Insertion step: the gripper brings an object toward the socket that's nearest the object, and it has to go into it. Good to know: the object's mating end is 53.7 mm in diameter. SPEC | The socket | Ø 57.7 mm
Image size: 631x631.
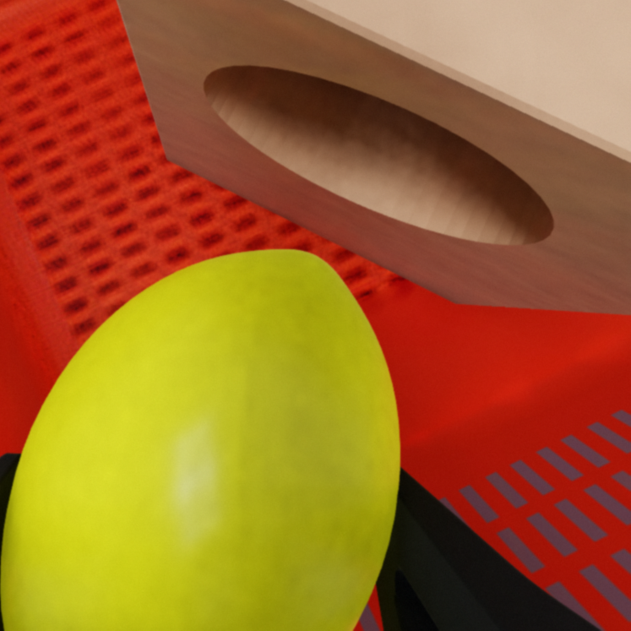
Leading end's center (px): [315, 255]
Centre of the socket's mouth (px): [362, 163]
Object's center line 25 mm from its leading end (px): [243, 401]
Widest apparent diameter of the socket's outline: 379 px
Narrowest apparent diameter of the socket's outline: 106 px
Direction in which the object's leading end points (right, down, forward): [0.45, -0.89, 0.02]
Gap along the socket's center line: 17.2 mm
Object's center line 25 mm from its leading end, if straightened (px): [243, 405]
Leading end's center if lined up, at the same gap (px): [316, 258]
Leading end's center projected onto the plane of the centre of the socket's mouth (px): [362, 156]
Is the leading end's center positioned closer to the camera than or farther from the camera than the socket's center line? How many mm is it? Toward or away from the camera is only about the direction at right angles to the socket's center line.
3.7 mm closer
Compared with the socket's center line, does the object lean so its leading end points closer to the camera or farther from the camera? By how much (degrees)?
6° closer
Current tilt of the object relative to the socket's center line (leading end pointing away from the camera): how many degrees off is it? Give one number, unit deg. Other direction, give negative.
-6
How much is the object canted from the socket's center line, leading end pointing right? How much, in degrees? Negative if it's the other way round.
0
